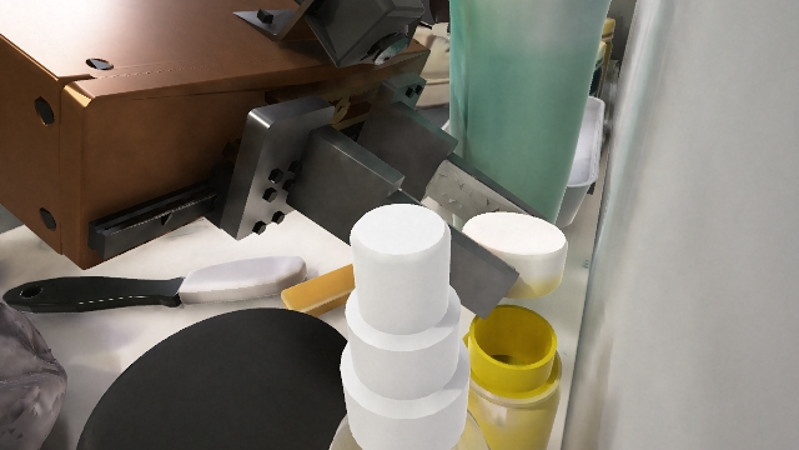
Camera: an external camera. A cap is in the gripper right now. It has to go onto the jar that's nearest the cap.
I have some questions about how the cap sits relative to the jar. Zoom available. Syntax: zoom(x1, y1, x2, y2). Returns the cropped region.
zoom(380, 220, 600, 440)
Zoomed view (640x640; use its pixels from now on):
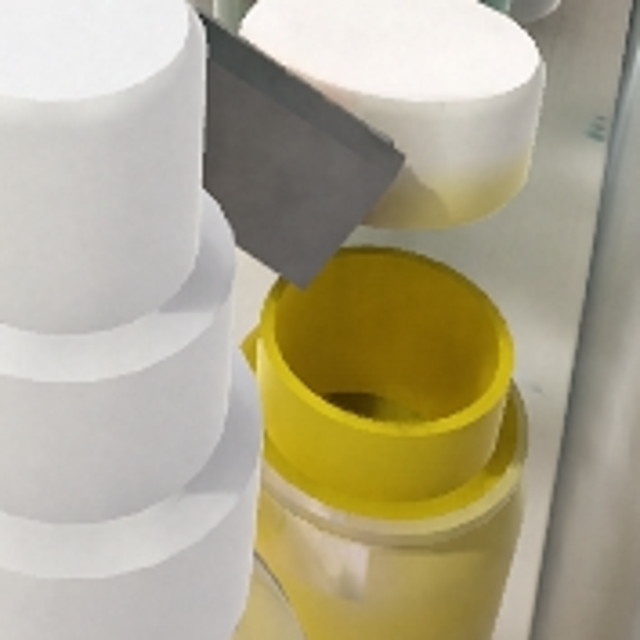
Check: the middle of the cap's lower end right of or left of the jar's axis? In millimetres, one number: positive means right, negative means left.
-4
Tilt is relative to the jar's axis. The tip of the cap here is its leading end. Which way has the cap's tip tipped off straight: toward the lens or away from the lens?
Toward the lens, by 10°.
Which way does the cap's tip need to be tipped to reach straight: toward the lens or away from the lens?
Away from the lens, by 10°.
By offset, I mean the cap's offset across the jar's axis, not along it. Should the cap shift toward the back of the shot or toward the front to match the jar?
Toward the front
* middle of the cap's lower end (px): (372, 150)
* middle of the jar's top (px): (385, 333)
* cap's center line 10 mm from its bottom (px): (386, 67)
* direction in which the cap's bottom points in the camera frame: [-0.04, 0.91, 0.42]
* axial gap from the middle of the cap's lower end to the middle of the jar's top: 13 mm
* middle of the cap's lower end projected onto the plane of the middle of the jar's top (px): (360, 241)
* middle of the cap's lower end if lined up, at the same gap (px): (399, 239)
